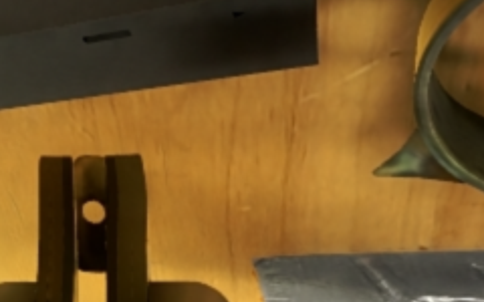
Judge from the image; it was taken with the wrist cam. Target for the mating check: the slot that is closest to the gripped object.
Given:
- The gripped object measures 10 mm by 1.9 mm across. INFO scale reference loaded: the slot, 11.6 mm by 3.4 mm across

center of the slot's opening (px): [106, 36]
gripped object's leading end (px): [93, 156]
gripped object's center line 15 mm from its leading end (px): [93, 221]
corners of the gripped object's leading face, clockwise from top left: [74, 153], [112, 156], [111, 159], [73, 156]
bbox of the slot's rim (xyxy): [81, 29, 132, 43]
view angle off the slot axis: 61°
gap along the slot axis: 30.5 mm
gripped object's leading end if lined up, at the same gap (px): [110, 157]
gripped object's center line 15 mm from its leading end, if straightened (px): [94, 223]
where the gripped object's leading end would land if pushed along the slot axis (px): [90, 35]
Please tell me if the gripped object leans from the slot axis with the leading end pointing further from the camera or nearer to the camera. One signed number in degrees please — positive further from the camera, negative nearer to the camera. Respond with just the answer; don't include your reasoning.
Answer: 6
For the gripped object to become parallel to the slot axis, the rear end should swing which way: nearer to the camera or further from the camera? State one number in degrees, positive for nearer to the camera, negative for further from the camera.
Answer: -6
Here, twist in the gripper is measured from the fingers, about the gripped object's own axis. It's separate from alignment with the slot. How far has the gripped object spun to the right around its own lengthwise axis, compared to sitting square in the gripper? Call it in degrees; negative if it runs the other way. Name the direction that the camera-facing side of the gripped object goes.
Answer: 10
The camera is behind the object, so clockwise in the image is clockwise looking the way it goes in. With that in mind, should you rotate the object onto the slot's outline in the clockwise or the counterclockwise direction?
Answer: Rotate it in the counterclockwise direction.
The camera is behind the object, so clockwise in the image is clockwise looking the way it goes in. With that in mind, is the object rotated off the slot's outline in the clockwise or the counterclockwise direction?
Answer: It's rotated off in the clockwise direction.
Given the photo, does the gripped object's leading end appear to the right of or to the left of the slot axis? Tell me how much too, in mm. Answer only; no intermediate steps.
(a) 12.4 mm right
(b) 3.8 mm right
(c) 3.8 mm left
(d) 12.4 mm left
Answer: c
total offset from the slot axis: 3.9 mm
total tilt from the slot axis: 6°
